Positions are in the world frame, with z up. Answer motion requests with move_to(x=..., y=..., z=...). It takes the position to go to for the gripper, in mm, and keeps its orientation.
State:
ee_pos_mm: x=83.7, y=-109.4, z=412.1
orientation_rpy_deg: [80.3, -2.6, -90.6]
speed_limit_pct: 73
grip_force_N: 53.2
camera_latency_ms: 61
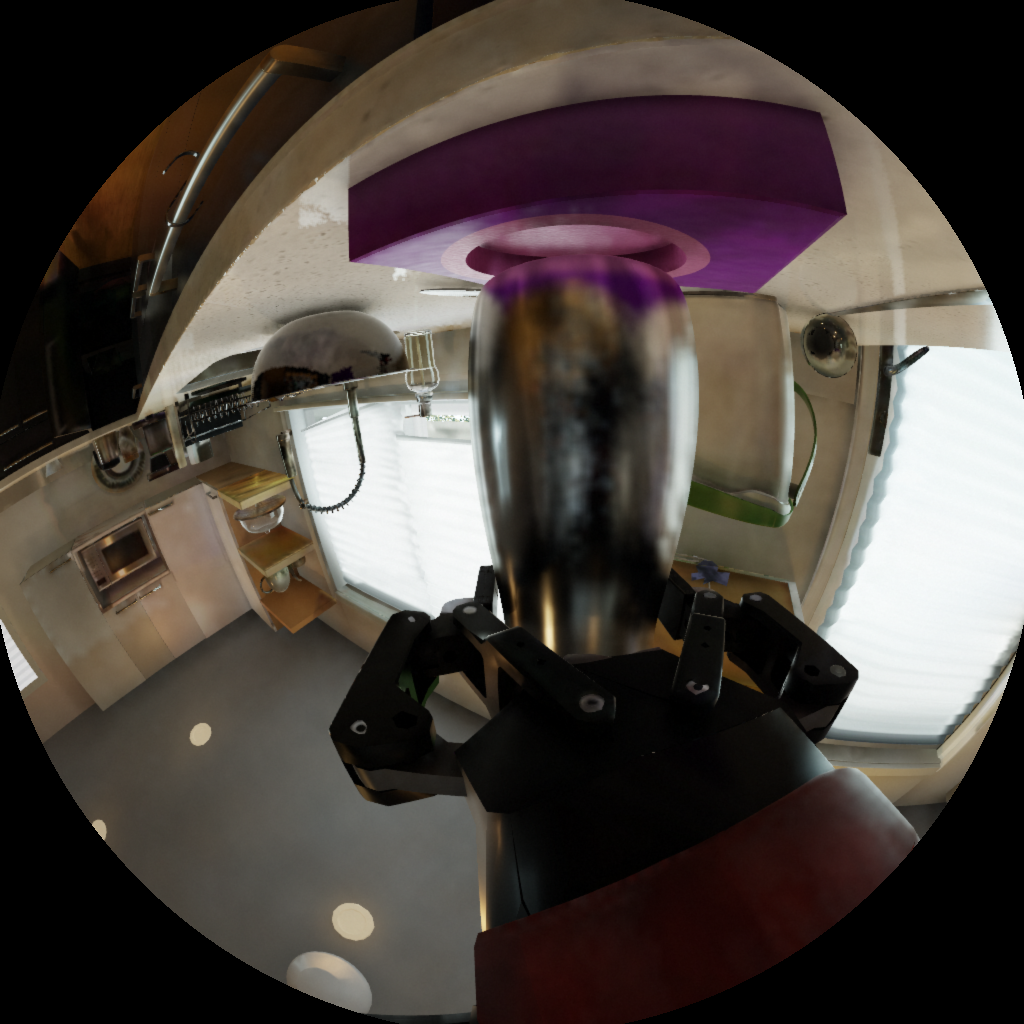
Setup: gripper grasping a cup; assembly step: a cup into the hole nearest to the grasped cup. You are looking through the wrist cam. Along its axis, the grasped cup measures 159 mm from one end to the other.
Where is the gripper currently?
x=83.7, y=-109.4, z=412.1
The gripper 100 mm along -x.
move_to(x=-16.3, y=-109.4, z=412.1)
